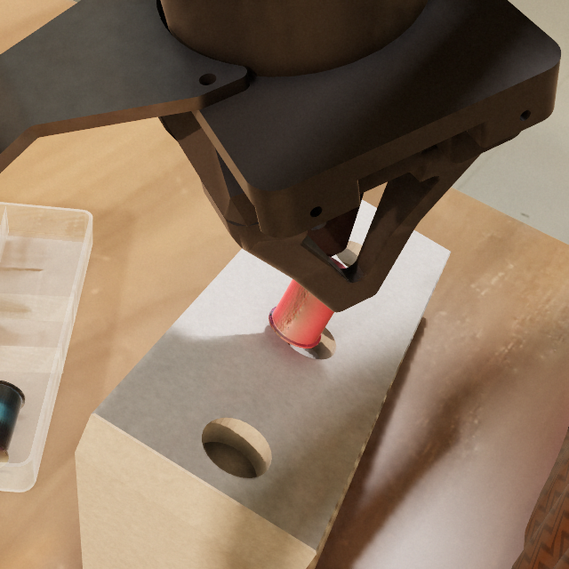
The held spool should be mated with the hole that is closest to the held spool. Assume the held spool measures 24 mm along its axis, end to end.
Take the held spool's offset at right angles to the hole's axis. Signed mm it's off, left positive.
5.1 mm
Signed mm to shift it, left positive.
-5.1 mm
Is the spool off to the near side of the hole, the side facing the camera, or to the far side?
near
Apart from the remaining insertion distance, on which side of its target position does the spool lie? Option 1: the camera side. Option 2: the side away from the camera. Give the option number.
1
